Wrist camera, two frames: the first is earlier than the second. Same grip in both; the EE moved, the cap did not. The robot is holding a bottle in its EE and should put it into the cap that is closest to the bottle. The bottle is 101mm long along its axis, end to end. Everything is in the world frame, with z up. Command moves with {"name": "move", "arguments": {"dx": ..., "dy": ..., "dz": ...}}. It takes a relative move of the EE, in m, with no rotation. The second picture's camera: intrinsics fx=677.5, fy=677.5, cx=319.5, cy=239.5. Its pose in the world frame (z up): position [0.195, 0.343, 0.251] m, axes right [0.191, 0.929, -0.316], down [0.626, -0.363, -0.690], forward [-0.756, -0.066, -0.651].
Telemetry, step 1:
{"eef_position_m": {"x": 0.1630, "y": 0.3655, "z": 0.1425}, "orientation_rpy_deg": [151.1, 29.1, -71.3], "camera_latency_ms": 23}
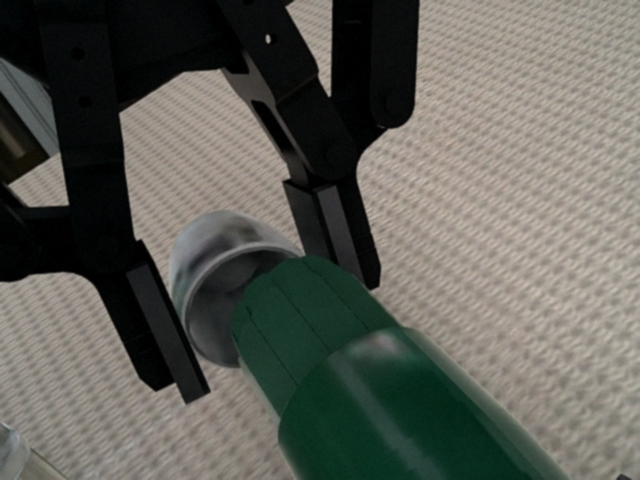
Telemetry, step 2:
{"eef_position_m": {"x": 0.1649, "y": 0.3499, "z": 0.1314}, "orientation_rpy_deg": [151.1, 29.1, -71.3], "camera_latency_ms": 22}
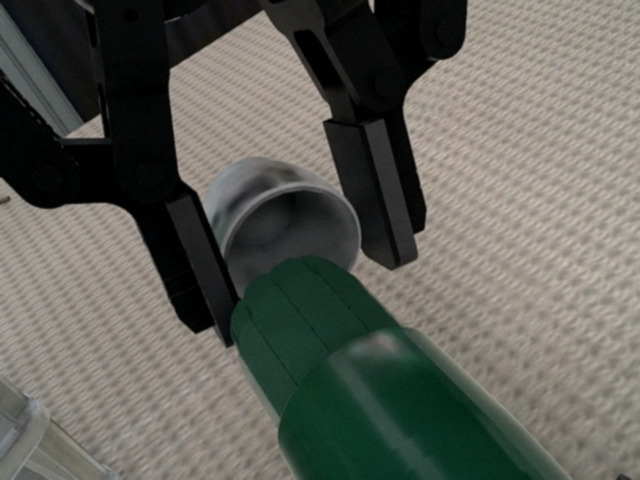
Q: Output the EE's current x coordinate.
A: 0.1649
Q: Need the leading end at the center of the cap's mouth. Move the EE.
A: {"name": "move", "arguments": {"dx": -0.0189, "dy": 0.0038, "dz": -0.0014}}
